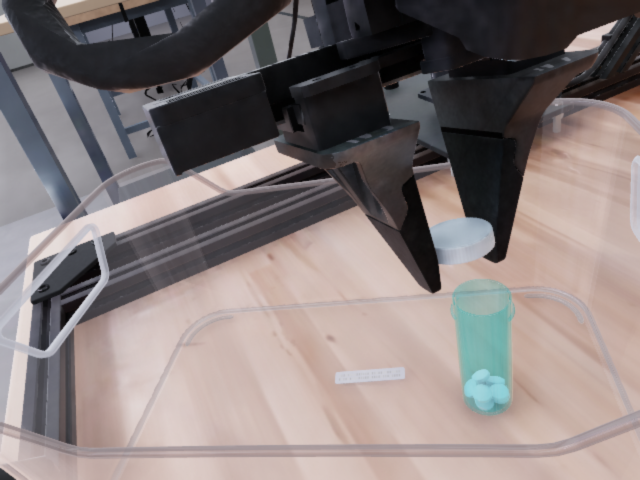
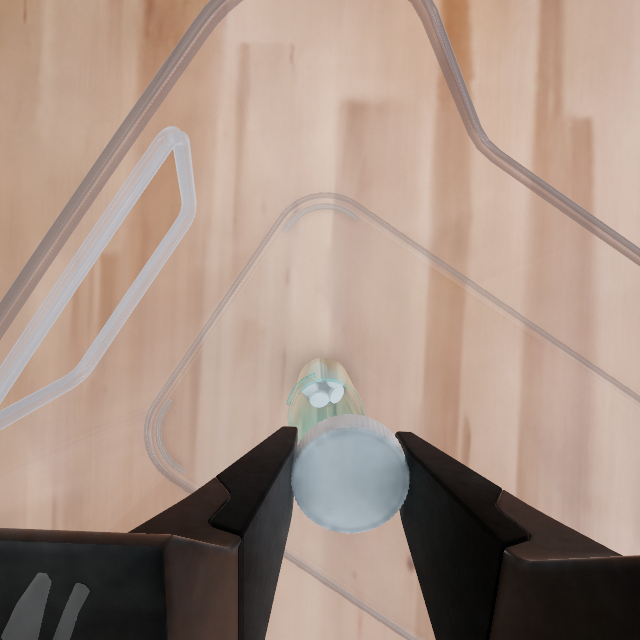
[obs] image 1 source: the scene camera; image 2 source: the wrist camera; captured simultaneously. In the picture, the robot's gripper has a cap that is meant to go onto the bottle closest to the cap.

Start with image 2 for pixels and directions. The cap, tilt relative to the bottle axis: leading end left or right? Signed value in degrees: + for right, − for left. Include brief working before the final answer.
Leading end at (348, 465)
10 mm back along its center line: (351, 492)
If it were straight, that would be at (352, 483)
The difference has a component of 1.7 px left
At about 4.77 px/mm, that's 1.7 / 4.77 = 0.4 mm
Its rear end leans asin(0.4 / 10) = 2° that way, so its leading end points right
Final answer: +2
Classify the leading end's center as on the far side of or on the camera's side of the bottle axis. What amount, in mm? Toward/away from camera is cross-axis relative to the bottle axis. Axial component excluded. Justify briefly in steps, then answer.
Image 2: leading end at (348, 465), bottle at (326, 417)
Image 1: leading end at (458, 247), bottle at (481, 296)
Let g be the gap along the axis, d the offset away from image 2's camera, and s the offset to the right in image 2
s ≈ 3.9 mm
In image 2 it looks 11.5 mm out along the axis: 0.25 g + 0.97 d - 0.06 s = 11.5
In image 1 it looks 18.5 mm out along the axis: 0.75 g + 0.45 d - 0.48 s = 18.5
Solving: g = 23.5 mm, d = 6.0 mm
Final answer: 6.0 mm to the far side
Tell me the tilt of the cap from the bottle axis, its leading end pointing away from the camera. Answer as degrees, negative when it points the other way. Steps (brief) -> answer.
Leading end at (348, 465)
10 mm back along its center line: (351, 492)
If it were straight, that would be at (352, 483)
The difference has a component of 8.6 px away from the camera
At about 4.74 px/mm, that's 8.6 / 4.74 = 1.8 mm
Its rear end leans asin(1.8 / 10) = 10° that way, so its leading end points towards the camera
Final answer: -10
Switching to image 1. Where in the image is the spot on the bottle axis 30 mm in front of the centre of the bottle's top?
(477, 234)
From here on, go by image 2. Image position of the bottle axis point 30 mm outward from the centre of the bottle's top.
(329, 452)
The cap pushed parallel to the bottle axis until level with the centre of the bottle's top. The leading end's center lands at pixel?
(342, 435)
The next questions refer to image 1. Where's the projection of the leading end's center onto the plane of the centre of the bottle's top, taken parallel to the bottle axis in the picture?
(462, 294)
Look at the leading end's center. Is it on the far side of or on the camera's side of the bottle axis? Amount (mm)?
1.4 mm to the far side
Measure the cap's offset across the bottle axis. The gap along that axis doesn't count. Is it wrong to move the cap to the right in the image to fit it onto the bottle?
No
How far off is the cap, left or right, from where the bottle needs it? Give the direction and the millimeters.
7.1 mm left
